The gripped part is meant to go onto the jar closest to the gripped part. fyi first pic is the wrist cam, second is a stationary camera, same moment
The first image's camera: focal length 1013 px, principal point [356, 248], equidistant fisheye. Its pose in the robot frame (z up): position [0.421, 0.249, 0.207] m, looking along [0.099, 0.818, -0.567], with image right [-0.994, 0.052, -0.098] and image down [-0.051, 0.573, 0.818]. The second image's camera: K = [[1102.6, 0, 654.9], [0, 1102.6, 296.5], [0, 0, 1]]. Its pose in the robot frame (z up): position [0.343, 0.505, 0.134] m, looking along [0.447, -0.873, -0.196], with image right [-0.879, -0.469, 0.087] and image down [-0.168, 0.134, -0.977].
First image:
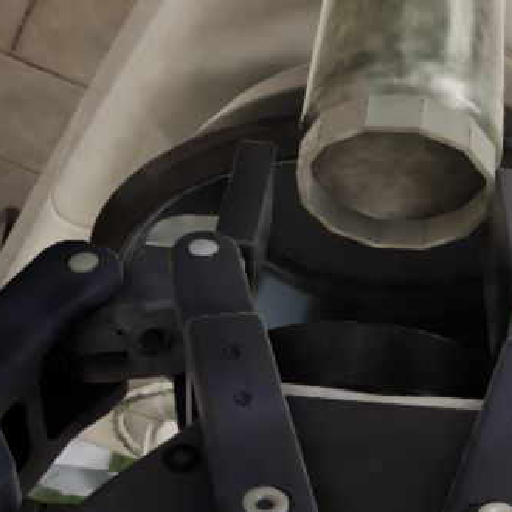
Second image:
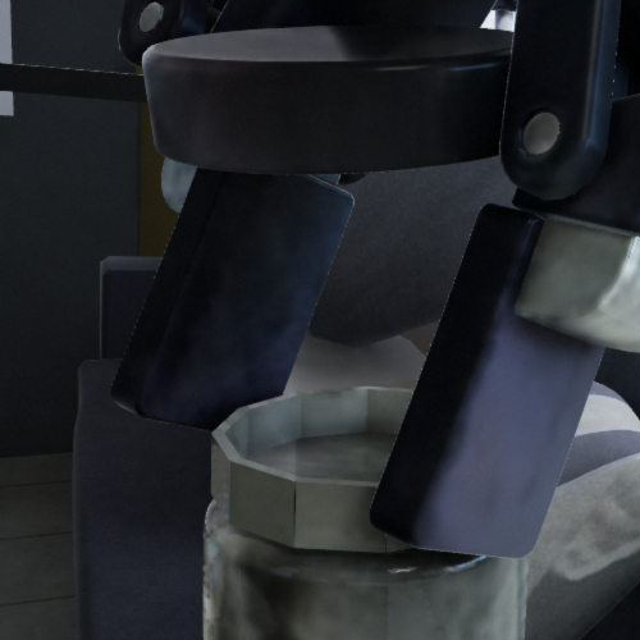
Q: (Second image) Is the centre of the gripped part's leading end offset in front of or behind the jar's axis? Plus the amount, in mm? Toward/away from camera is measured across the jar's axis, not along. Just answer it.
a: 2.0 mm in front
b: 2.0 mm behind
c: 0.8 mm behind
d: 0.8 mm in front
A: d
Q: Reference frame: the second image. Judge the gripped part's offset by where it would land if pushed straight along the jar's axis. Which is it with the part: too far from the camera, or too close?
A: Too close to the camera, 0.8 mm.
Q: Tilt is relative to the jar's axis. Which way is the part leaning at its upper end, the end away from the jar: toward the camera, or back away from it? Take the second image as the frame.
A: Toward the camera
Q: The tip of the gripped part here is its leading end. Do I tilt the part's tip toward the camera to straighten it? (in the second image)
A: Yes.
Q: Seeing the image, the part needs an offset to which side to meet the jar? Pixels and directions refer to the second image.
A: The right
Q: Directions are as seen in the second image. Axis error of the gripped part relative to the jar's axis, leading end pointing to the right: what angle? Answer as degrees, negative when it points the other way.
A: 7
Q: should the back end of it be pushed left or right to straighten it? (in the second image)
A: right
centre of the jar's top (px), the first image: [395, 192]
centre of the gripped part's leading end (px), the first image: [368, 369]
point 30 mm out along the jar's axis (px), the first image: [382, 326]
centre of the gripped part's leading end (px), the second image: [359, 135]
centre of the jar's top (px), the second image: [375, 430]
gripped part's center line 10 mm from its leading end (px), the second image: [352, 49]
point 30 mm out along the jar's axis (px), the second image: [384, 195]
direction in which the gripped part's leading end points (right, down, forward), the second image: [0.00, 0.95, 0.32]
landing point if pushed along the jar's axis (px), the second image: [349, 432]
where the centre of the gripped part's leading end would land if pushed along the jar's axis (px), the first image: [386, 200]
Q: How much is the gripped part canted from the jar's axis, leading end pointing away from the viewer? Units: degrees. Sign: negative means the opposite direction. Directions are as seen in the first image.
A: -9
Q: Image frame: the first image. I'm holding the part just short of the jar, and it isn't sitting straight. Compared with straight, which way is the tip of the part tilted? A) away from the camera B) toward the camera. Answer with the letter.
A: B
